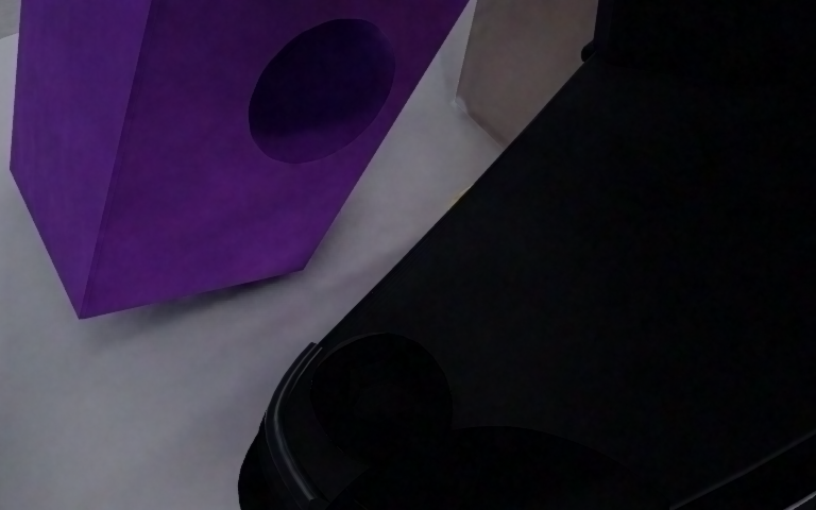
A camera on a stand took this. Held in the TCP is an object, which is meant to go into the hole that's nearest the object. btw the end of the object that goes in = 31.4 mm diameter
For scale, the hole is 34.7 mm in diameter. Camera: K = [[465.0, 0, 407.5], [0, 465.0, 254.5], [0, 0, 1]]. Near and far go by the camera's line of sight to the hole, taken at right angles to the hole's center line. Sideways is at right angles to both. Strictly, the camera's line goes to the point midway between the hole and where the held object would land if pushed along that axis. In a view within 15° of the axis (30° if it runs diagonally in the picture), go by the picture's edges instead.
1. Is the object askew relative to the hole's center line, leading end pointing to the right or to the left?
left
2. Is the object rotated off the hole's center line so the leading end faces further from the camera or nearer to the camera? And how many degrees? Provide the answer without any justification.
further, 12°
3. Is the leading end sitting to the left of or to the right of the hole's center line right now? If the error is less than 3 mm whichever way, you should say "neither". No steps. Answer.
right
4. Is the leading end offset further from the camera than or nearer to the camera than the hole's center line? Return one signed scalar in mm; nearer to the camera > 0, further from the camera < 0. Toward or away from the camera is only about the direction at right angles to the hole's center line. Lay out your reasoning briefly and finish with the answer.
Leading end at [453, 201], hole at [327, 99]
Gap along the axis ≈ 31.3 mm
Pushed straight in, it lands at [367, 105]
Its miss has a component of 32.4 px further from the camera
Scale that way ≈ 2.95 px/mm
Offset = 32.4 / 2.95 = 11.0 mm
=> -11.0
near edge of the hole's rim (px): [280, 49]
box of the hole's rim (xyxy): [248, 18, 394, 163]
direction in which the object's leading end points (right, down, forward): [-0.67, -0.51, 0.53]
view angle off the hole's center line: 51°
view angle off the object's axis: 59°
